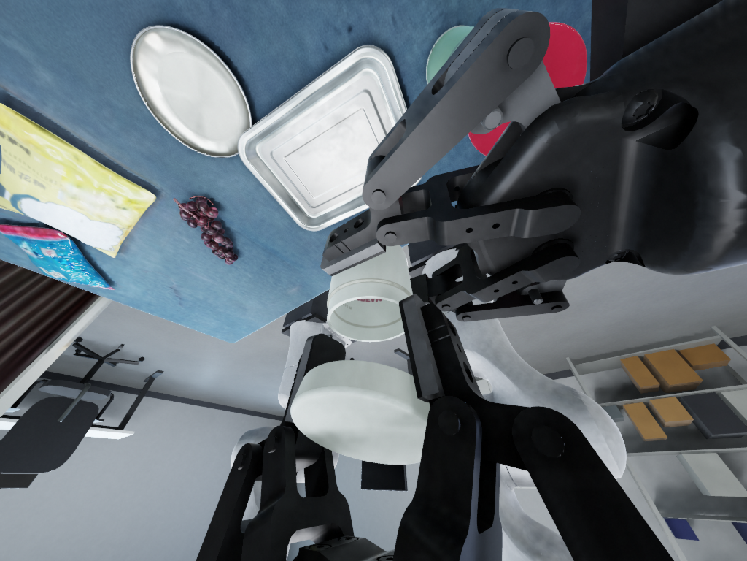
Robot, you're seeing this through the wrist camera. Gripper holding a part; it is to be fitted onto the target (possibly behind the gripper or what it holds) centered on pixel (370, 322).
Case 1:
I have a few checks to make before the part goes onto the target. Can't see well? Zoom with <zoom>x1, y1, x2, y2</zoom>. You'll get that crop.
<zoom>220, 210, 510, 500</zoom>
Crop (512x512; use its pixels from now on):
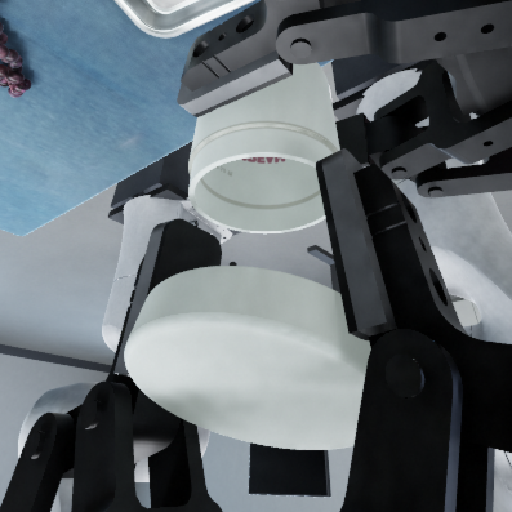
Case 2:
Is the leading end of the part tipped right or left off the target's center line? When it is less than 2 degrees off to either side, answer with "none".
Right
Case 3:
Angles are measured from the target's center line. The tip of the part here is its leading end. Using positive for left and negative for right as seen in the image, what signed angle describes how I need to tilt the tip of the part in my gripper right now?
9.4°
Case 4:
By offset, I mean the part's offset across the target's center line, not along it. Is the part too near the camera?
Yes
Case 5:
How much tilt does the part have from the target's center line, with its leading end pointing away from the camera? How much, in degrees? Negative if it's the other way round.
13.0
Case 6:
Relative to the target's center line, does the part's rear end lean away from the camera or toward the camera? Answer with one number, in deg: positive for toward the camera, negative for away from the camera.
13.0
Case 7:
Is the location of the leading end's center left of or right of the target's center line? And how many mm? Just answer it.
0.0 mm
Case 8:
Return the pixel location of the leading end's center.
(263, 342)
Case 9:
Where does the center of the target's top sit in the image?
(265, 199)
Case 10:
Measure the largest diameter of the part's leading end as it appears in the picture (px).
253 px
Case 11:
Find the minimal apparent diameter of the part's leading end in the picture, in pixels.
125 px
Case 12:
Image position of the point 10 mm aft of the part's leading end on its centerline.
(254, 394)
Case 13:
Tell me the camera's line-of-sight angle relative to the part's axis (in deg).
64.5 degrees
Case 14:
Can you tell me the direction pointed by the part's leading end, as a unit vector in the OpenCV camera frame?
[0.16, -0.57, 0.80]
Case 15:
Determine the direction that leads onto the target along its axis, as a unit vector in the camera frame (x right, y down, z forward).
[0.00, -0.75, 0.66]
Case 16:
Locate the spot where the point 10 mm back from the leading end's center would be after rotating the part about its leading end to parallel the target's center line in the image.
(262, 398)
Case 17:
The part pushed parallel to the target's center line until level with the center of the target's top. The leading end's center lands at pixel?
(265, 184)
